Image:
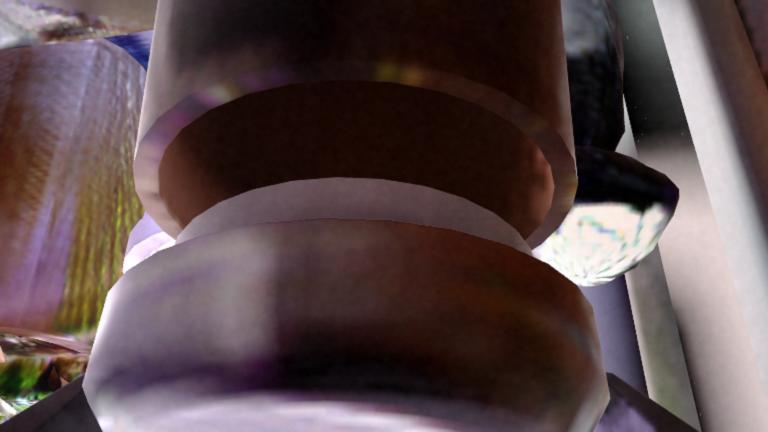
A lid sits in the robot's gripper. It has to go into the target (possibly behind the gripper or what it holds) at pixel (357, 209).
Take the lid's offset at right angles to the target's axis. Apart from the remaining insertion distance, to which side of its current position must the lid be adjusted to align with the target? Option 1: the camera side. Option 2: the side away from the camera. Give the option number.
1

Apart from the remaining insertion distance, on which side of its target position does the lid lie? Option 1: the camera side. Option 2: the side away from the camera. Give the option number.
2

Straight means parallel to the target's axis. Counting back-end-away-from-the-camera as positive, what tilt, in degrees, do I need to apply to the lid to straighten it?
5 degrees

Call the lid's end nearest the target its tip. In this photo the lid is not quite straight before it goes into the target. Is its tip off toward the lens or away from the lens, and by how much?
Away from the lens, 5°

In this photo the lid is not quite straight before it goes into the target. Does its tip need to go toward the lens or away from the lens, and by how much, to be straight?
Toward the lens, 5°
